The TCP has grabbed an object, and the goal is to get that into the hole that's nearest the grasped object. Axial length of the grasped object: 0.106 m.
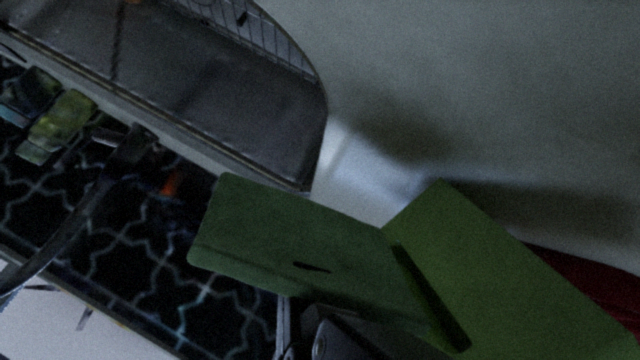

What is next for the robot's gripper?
Swing the object's tail end 16° up in the image and 15° closer to the camera, pivoting on its leading end. Then guide it straight in.
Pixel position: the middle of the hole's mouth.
(415, 289)
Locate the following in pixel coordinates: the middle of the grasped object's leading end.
(398, 275)
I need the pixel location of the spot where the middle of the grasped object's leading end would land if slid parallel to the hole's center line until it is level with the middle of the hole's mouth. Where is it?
(416, 289)
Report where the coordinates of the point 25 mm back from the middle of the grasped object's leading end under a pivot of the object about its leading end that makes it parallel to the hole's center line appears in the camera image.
(371, 255)
